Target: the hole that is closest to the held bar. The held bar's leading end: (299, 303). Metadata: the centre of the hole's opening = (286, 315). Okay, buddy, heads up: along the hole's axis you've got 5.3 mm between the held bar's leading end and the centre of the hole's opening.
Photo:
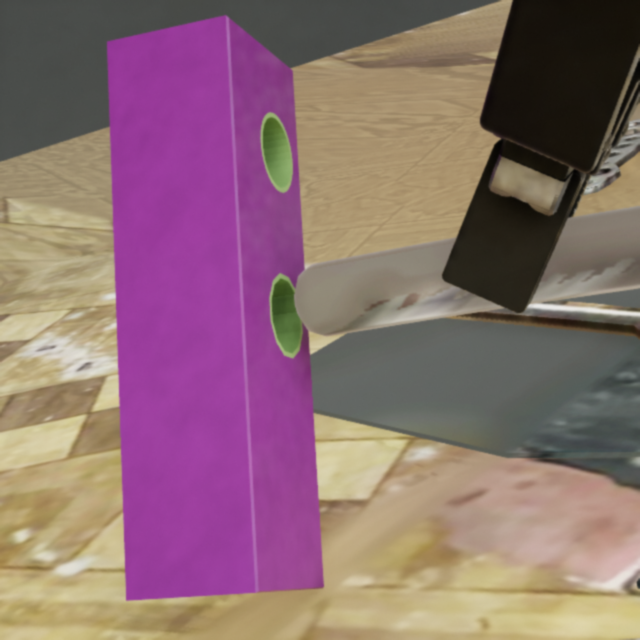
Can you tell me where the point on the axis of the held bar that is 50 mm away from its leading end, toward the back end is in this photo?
(474, 274)
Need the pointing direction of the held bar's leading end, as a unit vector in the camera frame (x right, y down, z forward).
[-0.90, 0.14, 0.41]
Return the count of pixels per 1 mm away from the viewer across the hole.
1.4
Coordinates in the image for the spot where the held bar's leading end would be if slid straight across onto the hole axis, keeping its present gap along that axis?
(304, 313)
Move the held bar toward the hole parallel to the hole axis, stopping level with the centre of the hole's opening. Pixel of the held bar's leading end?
(281, 305)
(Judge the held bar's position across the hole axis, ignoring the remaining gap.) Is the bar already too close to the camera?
Yes
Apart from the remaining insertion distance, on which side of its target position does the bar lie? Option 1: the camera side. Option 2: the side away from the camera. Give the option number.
1
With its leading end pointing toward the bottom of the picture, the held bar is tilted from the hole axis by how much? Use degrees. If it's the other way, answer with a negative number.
+1.1
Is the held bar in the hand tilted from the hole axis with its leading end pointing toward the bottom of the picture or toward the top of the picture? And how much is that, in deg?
Down, 1.1 degrees
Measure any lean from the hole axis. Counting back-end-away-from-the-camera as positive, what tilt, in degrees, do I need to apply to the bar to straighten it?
3.6 degrees
